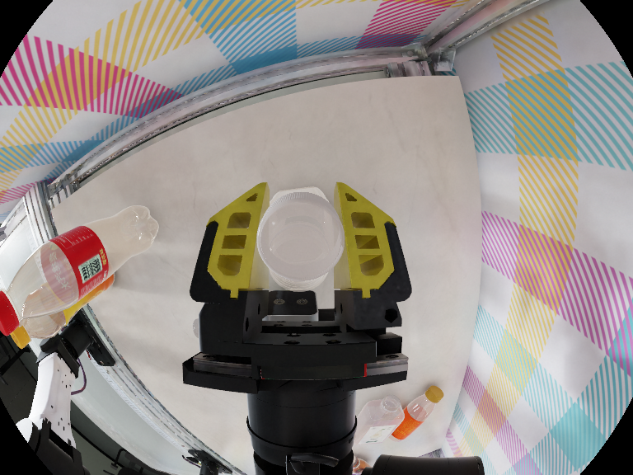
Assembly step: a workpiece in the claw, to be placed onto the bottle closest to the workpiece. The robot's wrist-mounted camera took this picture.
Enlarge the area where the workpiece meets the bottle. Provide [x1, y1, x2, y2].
[170, 90, 410, 330]
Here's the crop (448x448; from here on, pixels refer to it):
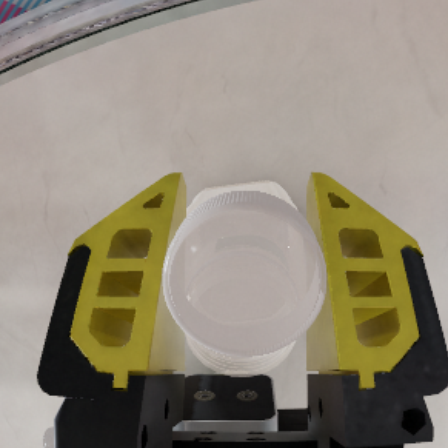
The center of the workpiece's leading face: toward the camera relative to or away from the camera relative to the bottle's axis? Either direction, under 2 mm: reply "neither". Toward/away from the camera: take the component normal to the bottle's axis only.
toward
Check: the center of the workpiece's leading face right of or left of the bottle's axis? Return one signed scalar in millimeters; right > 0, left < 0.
1
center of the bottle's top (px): (241, 327)
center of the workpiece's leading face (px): (245, 264)
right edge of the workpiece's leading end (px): (320, 265)
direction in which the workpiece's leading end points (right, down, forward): [-0.05, -0.35, 0.94]
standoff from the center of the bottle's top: 12 mm
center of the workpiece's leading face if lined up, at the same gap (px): (241, 345)
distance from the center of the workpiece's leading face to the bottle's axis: 24 mm
